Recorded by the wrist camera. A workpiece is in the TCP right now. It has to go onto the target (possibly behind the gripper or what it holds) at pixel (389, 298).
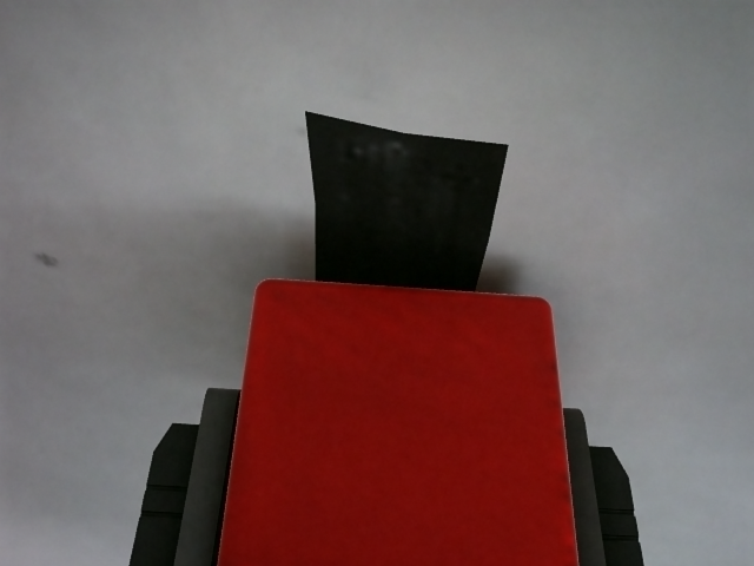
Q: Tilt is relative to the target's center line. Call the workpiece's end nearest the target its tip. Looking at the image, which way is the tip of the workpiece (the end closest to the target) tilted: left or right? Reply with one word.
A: left

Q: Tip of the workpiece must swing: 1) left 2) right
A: 2

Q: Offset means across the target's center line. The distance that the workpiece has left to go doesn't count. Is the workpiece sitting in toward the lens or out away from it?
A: out

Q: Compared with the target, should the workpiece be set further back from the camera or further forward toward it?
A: Further forward

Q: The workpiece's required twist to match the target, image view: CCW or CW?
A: CCW

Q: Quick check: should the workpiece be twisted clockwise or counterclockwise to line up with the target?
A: counterclockwise

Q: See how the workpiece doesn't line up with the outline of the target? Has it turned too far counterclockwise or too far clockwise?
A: clockwise

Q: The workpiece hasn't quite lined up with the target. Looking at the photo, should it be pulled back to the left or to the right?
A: It should be pulled back to the left.

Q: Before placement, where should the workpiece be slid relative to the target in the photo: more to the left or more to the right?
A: It should be slid more to the left.

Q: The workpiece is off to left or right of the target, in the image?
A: Right
